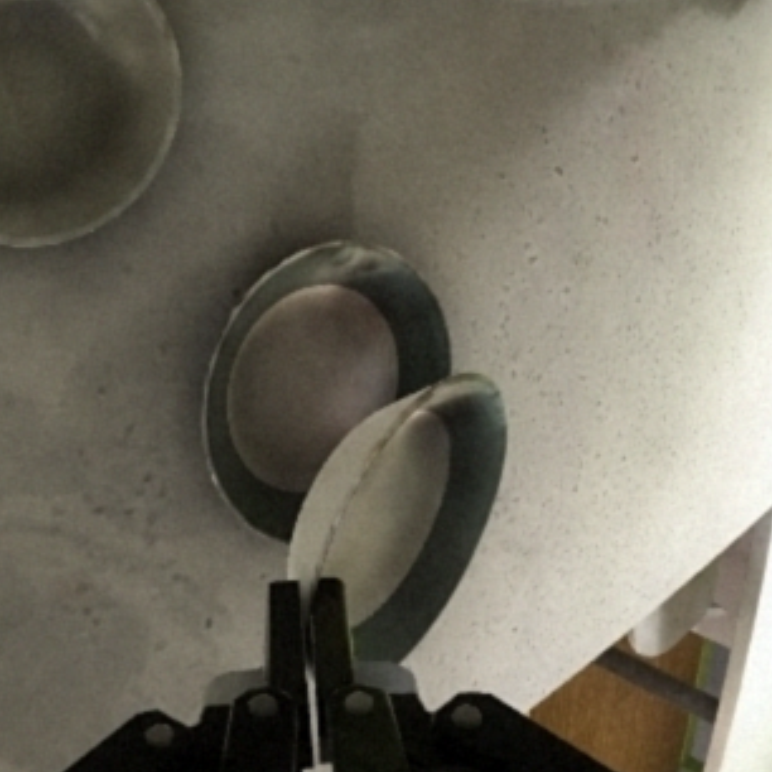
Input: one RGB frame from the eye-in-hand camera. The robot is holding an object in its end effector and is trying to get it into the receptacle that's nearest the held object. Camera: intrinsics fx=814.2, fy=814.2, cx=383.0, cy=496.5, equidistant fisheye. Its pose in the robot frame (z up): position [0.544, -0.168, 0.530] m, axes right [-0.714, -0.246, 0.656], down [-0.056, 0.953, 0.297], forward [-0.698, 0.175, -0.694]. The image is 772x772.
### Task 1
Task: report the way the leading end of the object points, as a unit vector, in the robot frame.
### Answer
[0.30, -0.10, -0.95]

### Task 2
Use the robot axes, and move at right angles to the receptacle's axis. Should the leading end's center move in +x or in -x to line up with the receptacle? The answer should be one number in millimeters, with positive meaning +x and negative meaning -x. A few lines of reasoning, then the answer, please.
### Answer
Move down in the image ≈ -27.2 mm, along [0.19, 0.98, 0.00]
Move away from the camera ≈ 2.8 mm, along [-0.98, 0.19, 0.00]
x: -27.2 × 0.19 + 2.8 × -0.98 = -7.9 mm
=> -7.9

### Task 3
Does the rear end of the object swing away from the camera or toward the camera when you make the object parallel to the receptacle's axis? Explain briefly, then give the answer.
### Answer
Leading end at (355, 510)
20 mm back along its center line: (419, 542)
If it were straight, that would be at (407, 535)
The difference has a component of 16.5 px away from the camera
At about 2.65 px/mm, that's 16.5 / 2.65 = 6.2 mm
Its rear end leans asin(6.2 / 20) = 18° that way, so its leading end points toward the camera
=> toward

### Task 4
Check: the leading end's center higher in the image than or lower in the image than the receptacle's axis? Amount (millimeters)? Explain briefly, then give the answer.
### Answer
Leading end at (355, 510), receptacle at (341, 396)
Gap along the axis ≈ 25.9 mm
Pushed straight in, it lands at (298, 482)
Its miss has a component of 95.5 px down in the image
Scale that way ≈ 3.51 px/mm
Offset = 95.5 / 3.51 = 27.2 mm
=> lower, 27.2 mm

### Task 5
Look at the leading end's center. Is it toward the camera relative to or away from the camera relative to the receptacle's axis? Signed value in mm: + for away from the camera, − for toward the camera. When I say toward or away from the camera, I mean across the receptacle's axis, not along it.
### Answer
-2.8

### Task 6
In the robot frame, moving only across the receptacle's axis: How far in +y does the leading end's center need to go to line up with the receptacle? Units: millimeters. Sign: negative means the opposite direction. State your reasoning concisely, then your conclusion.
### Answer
Move down in the image ≈ -27.2 mm, along [0.19, 0.98, 0.00]
Move away from the camera ≈ 2.8 mm, along [-0.98, 0.19, 0.00]
y: -27.2 × 0.98 + 2.8 × 0.19 = -26.1 mm
=> -26.1
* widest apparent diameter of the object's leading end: 218 px
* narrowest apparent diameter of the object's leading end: 99 px
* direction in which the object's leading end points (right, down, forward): [-0.81, -0.39, 0.43]
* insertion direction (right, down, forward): [-0.66, -0.30, 0.69]
